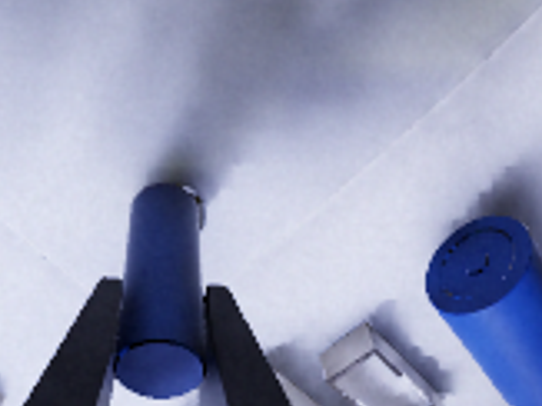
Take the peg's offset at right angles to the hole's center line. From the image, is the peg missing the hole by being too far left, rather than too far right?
Yes
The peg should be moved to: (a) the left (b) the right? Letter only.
b
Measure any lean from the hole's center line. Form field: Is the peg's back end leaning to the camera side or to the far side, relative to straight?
The back end leans 6.0° to the far side.
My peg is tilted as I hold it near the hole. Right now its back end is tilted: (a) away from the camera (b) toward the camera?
a
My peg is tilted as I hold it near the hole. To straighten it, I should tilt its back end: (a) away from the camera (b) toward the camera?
b
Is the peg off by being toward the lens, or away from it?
Toward the lens, 2 mm.
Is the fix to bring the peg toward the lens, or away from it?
Away from the lens, 2 mm.
